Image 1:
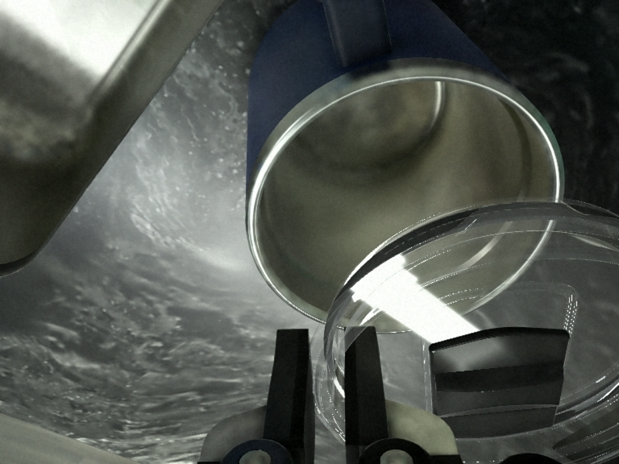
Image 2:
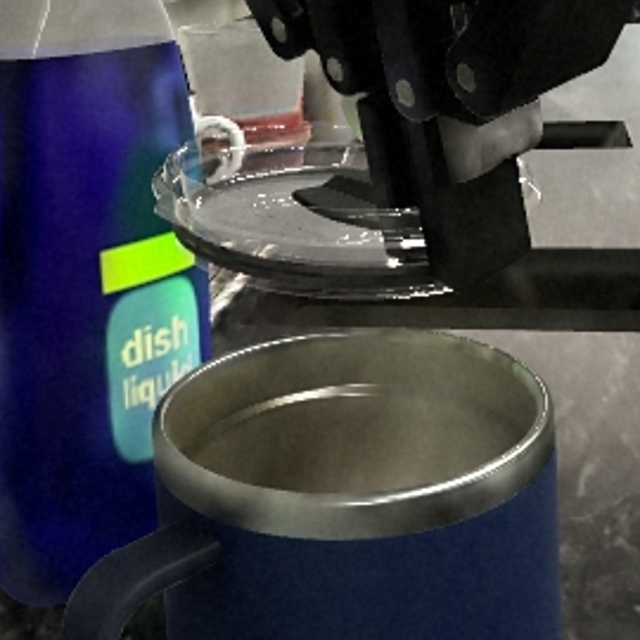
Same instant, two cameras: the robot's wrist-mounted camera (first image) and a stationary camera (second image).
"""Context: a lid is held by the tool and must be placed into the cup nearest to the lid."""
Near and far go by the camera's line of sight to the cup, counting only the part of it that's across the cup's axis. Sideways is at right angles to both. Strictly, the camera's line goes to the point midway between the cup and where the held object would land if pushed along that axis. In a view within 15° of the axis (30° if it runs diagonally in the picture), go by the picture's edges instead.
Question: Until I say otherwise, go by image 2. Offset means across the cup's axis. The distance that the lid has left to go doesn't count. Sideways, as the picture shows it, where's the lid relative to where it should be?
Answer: Too far right
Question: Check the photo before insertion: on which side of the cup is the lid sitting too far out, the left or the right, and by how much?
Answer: The right, 1 mm
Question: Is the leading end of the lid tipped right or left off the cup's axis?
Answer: left
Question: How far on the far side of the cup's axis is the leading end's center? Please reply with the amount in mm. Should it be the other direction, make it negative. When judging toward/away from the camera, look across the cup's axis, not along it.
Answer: 17
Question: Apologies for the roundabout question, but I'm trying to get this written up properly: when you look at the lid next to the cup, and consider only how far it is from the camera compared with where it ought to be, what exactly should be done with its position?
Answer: Move it closer to the camera
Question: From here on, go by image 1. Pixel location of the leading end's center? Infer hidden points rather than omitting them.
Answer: [489, 327]
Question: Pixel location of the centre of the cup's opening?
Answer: [405, 224]
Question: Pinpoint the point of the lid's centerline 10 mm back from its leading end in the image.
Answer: [500, 360]
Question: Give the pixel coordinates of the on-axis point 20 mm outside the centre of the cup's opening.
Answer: [422, 270]
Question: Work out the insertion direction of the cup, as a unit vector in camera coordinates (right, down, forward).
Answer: [-0.08, -0.59, 0.80]
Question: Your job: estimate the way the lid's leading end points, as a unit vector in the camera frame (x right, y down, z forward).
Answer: [0.00, -0.63, 0.77]
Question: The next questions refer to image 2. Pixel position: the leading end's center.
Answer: [345, 237]
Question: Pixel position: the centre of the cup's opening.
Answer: [351, 397]
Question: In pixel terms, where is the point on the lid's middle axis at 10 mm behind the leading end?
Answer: [347, 196]
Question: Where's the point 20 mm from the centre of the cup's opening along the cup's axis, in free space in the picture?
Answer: [347, 311]
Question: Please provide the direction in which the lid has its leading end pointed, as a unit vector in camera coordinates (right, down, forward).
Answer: [-0.03, 0.99, 0.16]
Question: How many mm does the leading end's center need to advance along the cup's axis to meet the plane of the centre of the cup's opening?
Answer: 32 mm
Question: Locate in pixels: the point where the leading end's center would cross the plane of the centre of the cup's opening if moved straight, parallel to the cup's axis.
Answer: [353, 366]
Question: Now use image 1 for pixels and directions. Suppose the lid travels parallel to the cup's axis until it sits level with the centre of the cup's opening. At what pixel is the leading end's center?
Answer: [452, 247]
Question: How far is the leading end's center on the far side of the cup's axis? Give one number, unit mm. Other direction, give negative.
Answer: 14
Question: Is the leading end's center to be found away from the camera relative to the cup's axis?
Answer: yes
